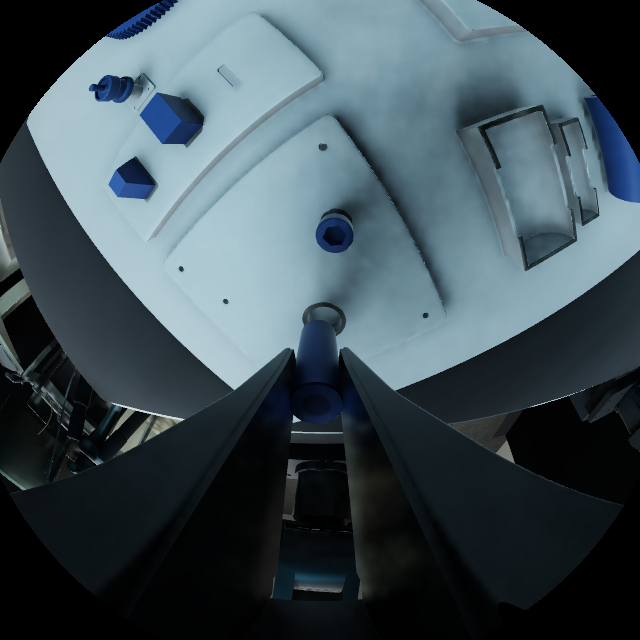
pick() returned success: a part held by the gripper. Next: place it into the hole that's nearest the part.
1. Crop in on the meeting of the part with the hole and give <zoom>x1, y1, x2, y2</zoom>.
<zoom>230, 260, 470, 500</zoom>
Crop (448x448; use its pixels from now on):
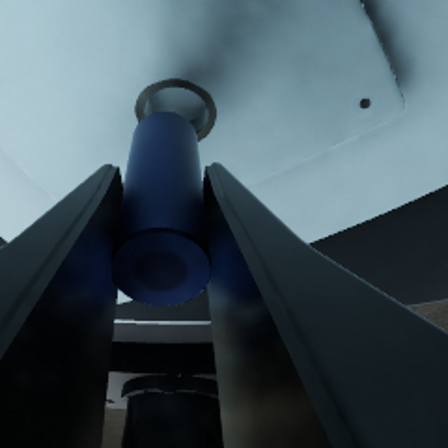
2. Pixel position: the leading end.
[164, 141]
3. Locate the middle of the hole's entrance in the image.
[176, 114]
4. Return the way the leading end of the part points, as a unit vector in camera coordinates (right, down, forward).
[0.00, -0.34, 0.94]
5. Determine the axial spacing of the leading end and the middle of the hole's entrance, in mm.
12
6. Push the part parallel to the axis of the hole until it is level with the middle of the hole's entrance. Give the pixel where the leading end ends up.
[169, 113]
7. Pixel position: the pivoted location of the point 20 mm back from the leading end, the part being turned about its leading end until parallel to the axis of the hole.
[155, 199]
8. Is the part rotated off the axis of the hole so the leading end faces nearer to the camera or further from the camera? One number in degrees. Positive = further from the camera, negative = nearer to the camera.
16
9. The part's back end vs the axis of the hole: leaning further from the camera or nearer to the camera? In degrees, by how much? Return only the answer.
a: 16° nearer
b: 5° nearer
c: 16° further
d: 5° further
a
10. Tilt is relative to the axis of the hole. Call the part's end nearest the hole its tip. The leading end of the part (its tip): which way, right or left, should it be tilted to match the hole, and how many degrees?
Right, 3°
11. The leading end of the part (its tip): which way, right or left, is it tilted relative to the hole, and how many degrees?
Left, 3°
